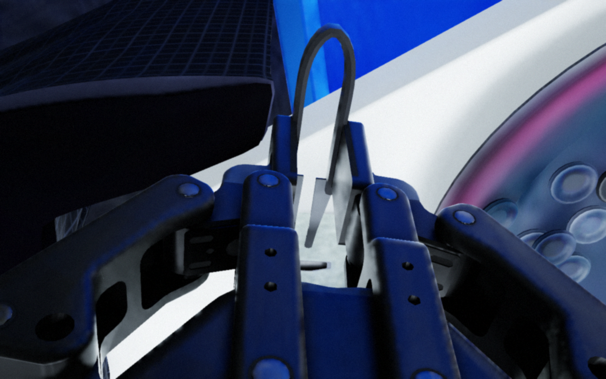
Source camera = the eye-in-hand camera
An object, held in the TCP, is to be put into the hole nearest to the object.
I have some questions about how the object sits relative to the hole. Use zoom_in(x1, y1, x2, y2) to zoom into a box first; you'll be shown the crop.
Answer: zoom_in(200, 100, 400, 300)
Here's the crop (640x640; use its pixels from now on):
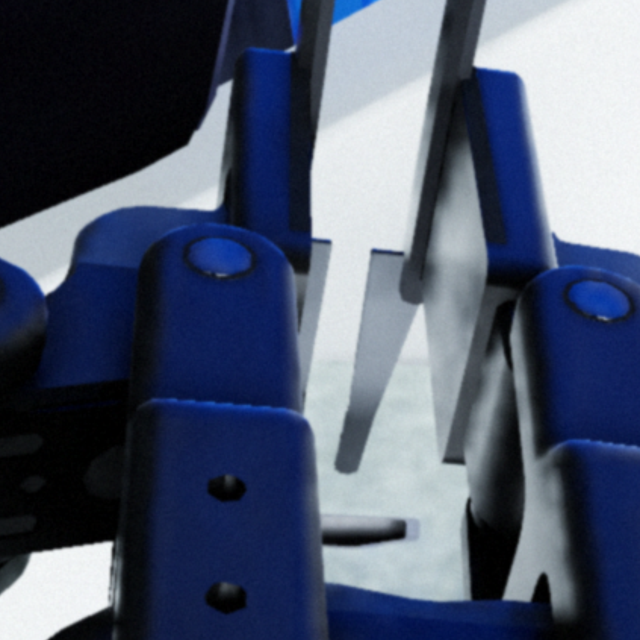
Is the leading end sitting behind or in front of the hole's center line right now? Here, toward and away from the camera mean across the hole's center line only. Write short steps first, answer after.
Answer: Leading end at (315, 467), hole at (331, 530)
Gap along the axis ≈ 10.3 mm
Pushed straight in, it lands at (315, 538)
Its miss has a component of 7.8 px toward the viewer
Scale that way ≈ 5.74 px/mm
Offset = 7.8 / 5.74 = 1.4 mm
Final answer: in front
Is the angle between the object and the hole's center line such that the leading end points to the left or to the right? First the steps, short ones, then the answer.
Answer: Leading end at (315, 467)
50 mm back along its center line: (384, 45)
If it were straight, that would be at (318, 52)
The difference has a component of 65.9 px to the right
At about 10.39 px/mm, that's 65.9 / 10.39 = 6.3 mm
Its tail end leans asin(6.3 / 50) = 7° that way, so its leading end points to the left
Final answer: left
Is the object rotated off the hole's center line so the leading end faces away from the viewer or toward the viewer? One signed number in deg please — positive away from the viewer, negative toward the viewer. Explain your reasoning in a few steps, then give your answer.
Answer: If it were straight, the object would be seen about 52° from end-on
It's seen about 55° from end-on
Its tail end leans 55 - 52 = 3° away from the viewer, so its leading end points toward the viewer
Final answer: -3
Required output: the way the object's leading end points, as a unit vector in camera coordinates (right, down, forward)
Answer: [-0.14, 0.87, 0.48]
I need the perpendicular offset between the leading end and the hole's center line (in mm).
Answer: 2.3
